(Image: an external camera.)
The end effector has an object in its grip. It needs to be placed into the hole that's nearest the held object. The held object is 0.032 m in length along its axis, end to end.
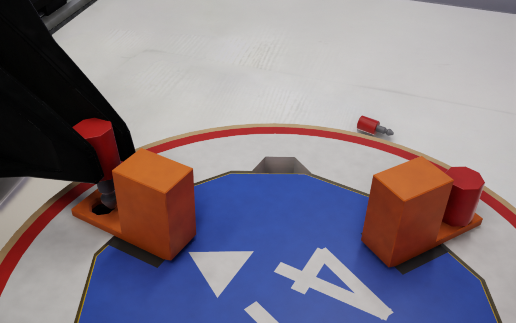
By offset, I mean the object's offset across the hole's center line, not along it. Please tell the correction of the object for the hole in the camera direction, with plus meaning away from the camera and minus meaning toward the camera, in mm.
+3.4 mm

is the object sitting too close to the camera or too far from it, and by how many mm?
too close to the camera, 3.4 mm

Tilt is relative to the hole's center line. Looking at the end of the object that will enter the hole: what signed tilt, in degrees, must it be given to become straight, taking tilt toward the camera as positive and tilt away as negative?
-4.0°

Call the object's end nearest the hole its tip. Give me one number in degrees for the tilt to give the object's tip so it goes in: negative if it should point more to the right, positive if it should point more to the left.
+3.8°

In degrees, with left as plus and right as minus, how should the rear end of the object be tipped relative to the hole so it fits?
-3.8°

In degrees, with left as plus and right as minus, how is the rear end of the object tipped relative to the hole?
+3.8°

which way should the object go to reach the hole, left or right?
left

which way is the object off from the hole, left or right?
right
